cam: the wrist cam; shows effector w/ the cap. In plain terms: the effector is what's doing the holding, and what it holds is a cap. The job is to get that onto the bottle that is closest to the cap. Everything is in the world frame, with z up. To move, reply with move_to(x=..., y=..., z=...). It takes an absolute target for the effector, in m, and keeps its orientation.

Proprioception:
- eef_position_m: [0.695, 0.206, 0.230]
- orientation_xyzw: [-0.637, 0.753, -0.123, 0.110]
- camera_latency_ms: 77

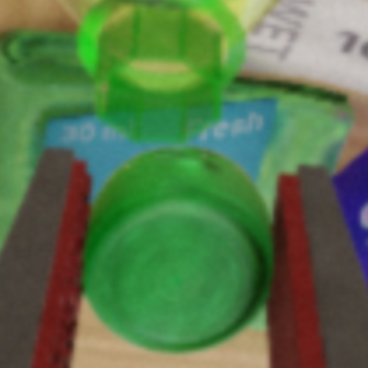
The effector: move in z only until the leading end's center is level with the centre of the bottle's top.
move_to(x=0.695, y=0.206, z=0.204)
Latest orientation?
[-0.637, 0.753, -0.123, 0.110]
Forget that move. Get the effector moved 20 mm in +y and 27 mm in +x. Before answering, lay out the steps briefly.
Now at [0.695, 0.206, 0.230]
Move by [0.027, 0.020, 0.000]
x: 0.695 + 0.027 = 0.722
y: 0.206 + 0.020 = 0.226
z: 0.230 + 0.000 = 0.230
=> move_to(x=0.722, y=0.226, z=0.230)
